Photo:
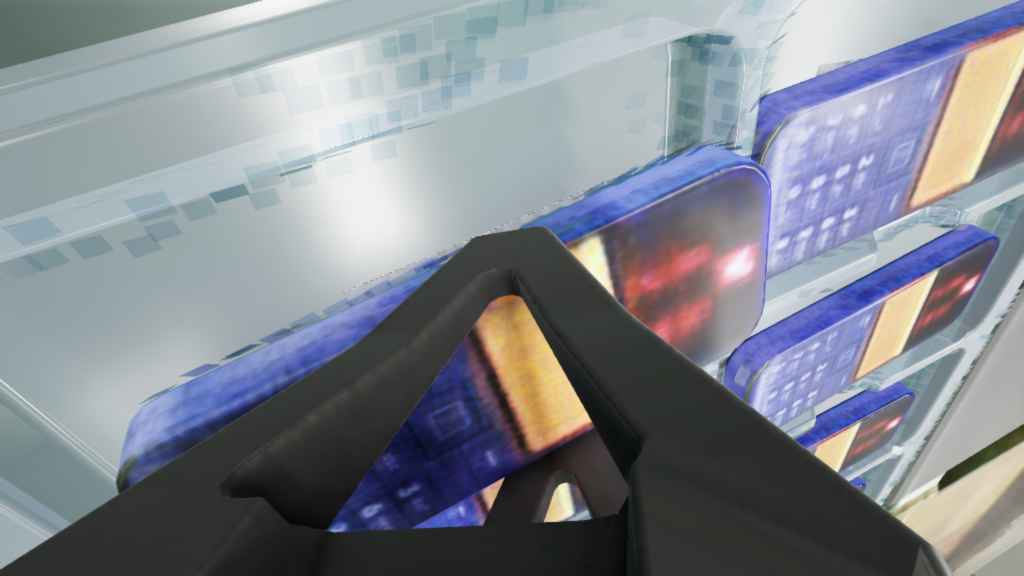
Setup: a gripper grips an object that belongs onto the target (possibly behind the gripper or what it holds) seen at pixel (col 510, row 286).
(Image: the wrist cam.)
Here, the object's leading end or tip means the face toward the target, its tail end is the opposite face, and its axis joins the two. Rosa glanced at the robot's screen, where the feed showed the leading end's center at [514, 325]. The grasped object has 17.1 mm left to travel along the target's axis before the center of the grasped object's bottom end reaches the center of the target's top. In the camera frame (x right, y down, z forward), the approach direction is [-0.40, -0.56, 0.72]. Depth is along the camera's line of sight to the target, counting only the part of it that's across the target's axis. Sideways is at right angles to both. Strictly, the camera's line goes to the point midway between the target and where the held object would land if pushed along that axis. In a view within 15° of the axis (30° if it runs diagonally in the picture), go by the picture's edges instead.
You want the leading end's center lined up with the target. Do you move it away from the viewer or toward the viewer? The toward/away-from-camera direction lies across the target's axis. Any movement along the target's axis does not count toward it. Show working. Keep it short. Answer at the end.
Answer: Leading end at [514, 325], target at [510, 286]
Gap along the axis ≈ 17.1 mm
Pushed straight on, it lands at [485, 282]
Its miss has a component of 16.9 px toward the viewer
Scale that way ≈ 2.98 px/mm
Offset = 16.9 / 2.98 = 5.7 mm
Answer: away
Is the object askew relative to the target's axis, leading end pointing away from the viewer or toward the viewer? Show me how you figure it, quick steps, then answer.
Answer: If it were straight, the object would be seen about 47° from end-on
It's seen about 43° from end-on
Its tail end leans 47 - 43 = 4° toward the viewer, so its leading end points away from the viewer
Answer: away
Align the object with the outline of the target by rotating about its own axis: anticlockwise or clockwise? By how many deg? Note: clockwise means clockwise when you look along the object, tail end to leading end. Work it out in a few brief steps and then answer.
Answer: Across its leading end, its midline runs from [273, 445] to [718, 224]
Matched to the target, that would run from [269, 441] to [718, 229]
So it's rolled about 2° anticlockwise
Answer: clockwise, 2°
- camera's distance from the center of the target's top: 13.6 cm
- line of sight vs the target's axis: 44°
